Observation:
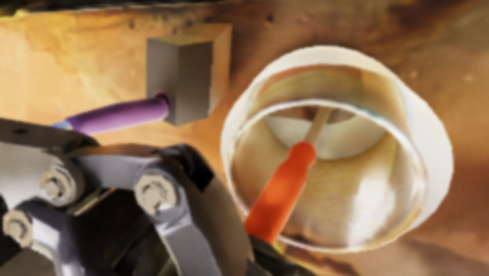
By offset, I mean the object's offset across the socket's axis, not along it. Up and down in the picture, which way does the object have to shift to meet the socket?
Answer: Up
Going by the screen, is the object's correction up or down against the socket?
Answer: The correction is up on the screen.
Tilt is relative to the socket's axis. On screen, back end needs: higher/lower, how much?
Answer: Lower, 3°
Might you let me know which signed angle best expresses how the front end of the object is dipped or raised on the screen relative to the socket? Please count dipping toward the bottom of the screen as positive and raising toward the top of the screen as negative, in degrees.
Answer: +3°
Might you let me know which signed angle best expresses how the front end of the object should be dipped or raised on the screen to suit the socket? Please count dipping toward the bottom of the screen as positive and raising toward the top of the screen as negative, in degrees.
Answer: -3°
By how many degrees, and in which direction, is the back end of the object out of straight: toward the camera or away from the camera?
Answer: 17°, toward the camera
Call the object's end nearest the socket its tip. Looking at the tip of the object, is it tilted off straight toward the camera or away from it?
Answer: Away
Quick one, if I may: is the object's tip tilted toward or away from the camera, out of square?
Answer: Away
